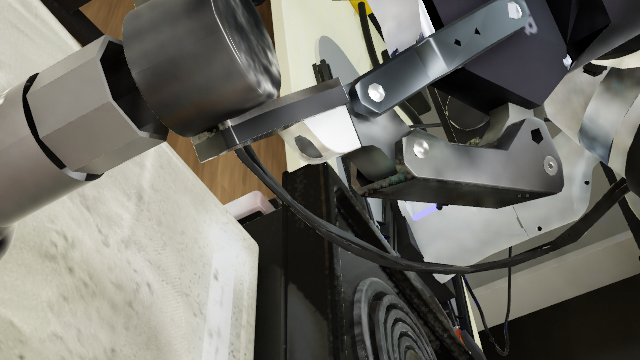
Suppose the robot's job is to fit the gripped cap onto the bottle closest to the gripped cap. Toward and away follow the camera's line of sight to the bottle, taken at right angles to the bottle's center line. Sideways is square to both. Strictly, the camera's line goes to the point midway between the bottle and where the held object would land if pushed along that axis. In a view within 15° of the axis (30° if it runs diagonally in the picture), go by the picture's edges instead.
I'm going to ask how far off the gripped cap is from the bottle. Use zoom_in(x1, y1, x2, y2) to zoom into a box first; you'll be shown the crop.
zoom_in(50, 0, 280, 230)
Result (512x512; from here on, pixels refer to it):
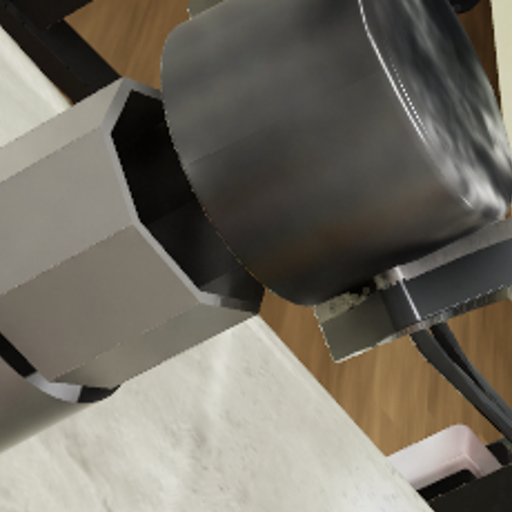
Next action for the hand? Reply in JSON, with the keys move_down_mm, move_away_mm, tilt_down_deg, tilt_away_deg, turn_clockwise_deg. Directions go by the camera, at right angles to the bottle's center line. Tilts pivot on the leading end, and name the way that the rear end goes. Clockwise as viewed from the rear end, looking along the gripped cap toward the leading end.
{"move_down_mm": -0.2, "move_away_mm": -3.7, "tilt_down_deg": -3, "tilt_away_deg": -1, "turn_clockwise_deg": 0}
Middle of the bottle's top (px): (192, 196)
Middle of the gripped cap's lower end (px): (252, 166)
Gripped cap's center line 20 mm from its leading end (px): (410, 90)
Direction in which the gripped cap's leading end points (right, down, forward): [-0.89, 0.36, 0.27]
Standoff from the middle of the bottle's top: 6.2 mm
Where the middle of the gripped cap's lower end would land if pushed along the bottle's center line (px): (206, 191)
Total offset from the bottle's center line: 3.7 mm
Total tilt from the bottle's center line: 2.9°
